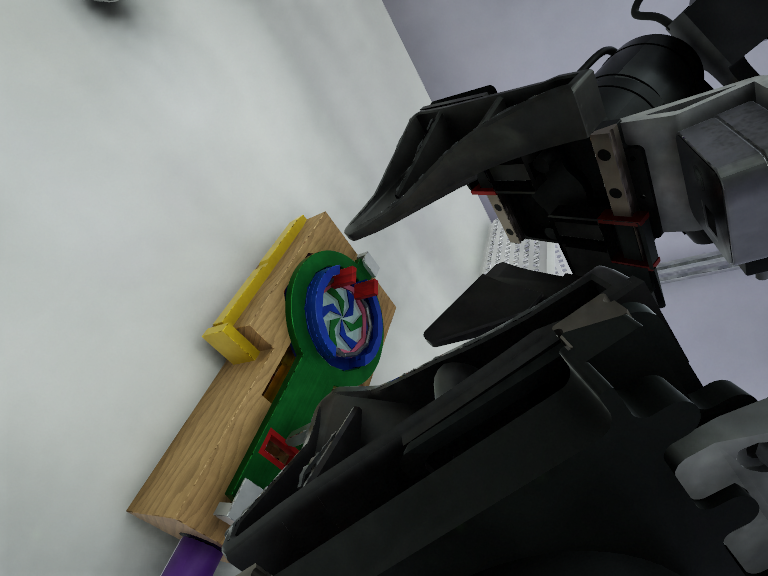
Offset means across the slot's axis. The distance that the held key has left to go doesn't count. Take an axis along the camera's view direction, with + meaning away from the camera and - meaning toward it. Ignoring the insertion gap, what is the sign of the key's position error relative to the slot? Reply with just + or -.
+

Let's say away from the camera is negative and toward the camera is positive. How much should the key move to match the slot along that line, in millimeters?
+2.4 mm

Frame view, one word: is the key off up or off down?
up

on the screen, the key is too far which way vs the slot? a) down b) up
b

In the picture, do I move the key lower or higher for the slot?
Move it lower in the picture.

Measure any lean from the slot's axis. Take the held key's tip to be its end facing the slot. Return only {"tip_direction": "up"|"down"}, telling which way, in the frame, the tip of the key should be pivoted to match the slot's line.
{"tip_direction": "up"}

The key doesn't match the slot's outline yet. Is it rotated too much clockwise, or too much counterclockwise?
It's rotated too much clockwise.

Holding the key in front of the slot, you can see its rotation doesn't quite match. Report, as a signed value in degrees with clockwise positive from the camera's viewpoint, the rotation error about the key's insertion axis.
+15.7 degrees
